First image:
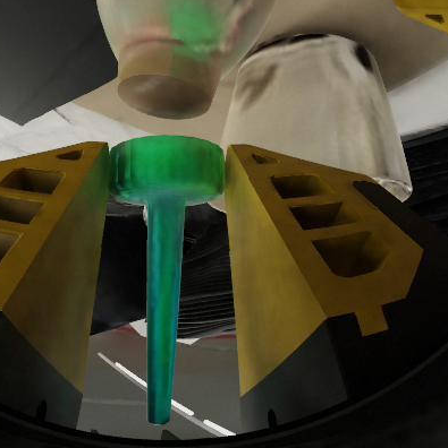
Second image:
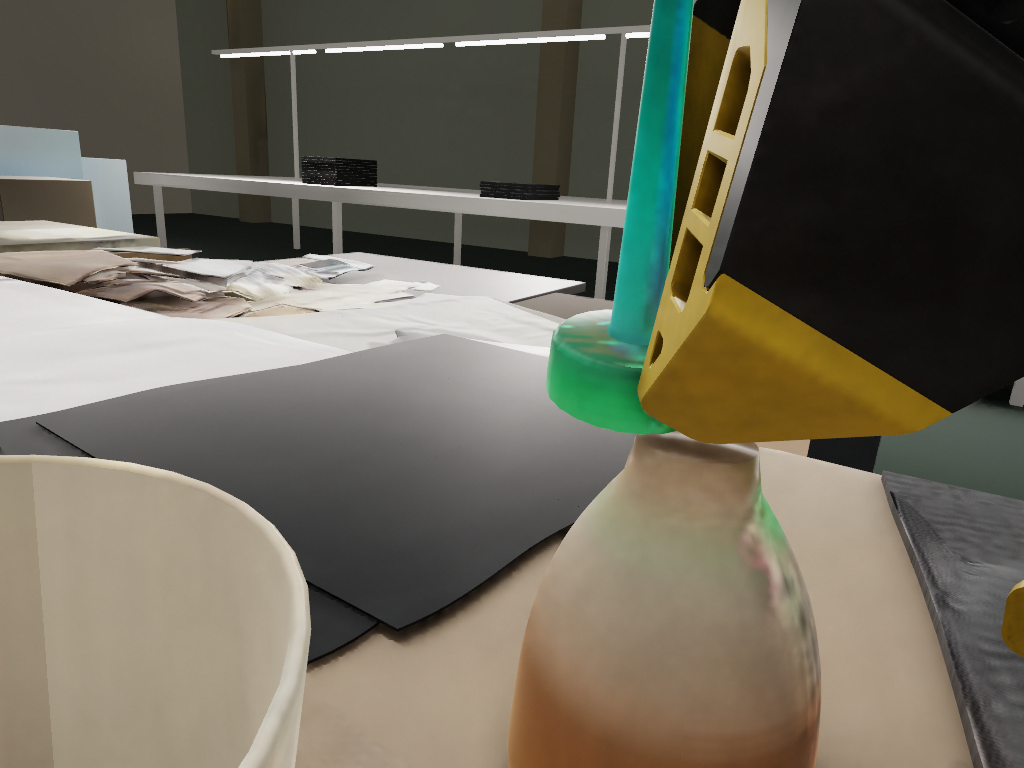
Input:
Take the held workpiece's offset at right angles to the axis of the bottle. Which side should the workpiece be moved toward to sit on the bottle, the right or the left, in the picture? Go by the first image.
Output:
left

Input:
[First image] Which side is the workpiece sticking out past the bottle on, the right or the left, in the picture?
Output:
right

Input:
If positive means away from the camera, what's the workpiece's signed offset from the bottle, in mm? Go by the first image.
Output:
+15.1 mm

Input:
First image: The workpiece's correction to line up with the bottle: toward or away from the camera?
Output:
Toward

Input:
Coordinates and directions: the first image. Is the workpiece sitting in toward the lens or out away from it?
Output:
out

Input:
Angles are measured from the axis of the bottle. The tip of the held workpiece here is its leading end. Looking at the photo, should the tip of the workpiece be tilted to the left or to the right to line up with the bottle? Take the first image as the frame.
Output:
To the right.

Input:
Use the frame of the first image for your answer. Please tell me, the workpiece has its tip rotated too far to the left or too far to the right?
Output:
Too far to the left.
